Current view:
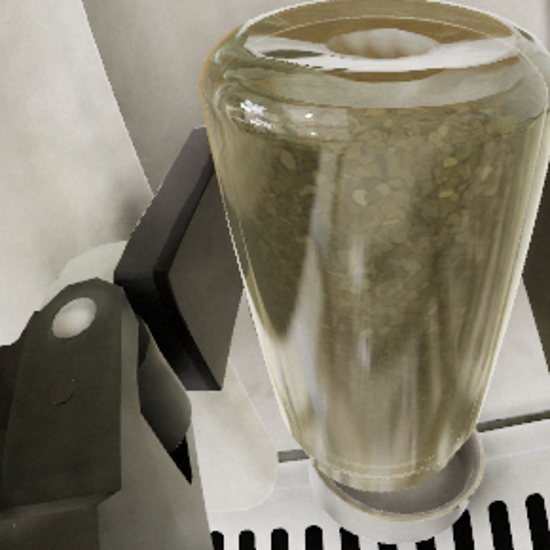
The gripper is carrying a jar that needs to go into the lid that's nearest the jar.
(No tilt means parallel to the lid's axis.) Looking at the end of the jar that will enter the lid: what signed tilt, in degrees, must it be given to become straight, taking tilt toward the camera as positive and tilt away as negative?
13°

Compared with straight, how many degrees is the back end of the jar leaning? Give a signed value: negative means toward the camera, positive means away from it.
-13°

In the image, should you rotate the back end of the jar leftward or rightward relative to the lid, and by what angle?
Rightward, 5°

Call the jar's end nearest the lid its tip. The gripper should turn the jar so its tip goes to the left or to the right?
So the tip goes to the left.

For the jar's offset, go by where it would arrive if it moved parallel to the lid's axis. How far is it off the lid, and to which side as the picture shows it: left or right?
6.2 mm to the left

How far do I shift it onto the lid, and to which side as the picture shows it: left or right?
6.2 mm to the right

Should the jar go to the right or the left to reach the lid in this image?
The right
